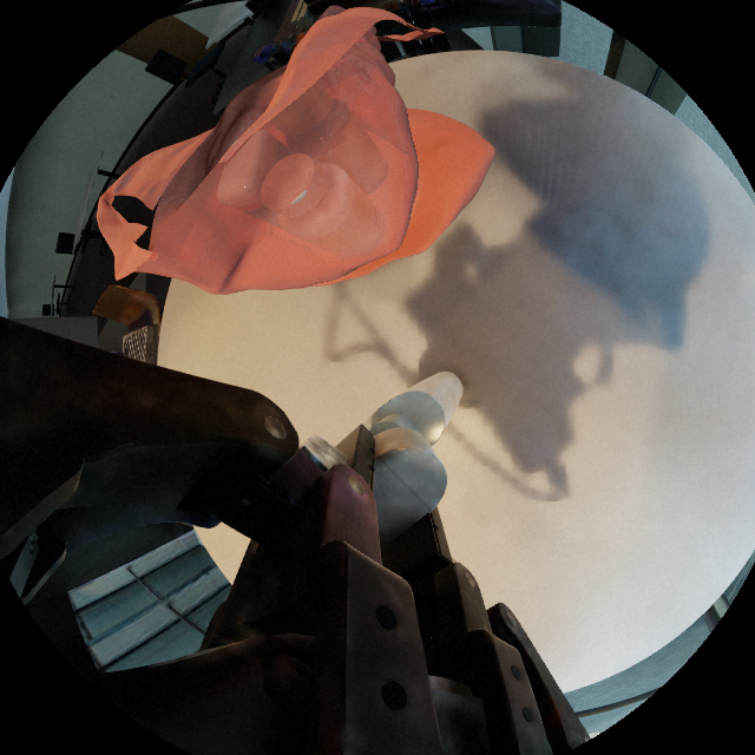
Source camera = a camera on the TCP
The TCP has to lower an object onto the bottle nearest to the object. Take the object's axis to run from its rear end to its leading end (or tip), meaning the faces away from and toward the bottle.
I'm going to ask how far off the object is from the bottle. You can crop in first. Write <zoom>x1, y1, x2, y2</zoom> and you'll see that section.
<zoom>280, 380, 440, 540</zoom>
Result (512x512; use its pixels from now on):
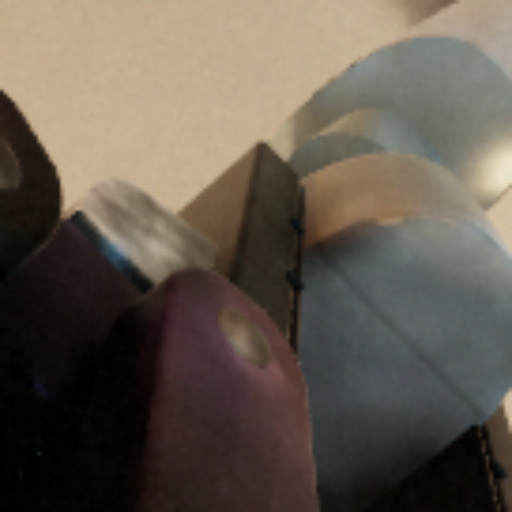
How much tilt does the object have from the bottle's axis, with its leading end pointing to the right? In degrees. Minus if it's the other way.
-23
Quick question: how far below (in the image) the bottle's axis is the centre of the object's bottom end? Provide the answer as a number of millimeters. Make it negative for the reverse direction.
9.1
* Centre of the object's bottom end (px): (313, 316)
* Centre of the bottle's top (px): (345, 202)
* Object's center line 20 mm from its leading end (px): (319, 405)
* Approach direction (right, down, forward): [0.36, -0.11, 0.93]
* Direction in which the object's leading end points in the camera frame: [-0.03, -0.09, 1.00]
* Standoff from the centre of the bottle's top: 13.8 mm
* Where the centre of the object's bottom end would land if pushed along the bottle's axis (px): (352, 270)
